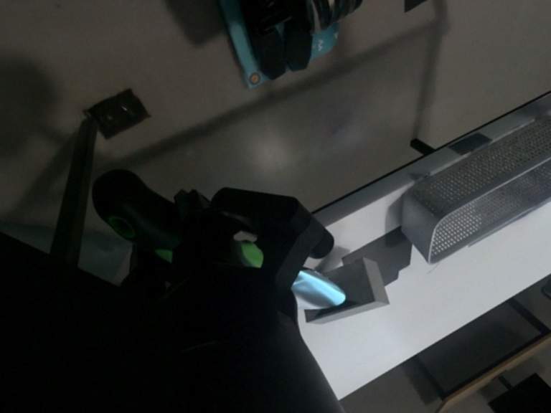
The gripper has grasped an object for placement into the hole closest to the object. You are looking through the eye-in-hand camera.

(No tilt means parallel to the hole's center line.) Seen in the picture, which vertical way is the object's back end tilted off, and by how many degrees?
Up, 9°

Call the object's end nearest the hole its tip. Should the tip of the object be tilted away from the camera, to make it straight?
No

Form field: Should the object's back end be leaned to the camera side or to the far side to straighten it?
The back end should be leaned 10° to the far side.
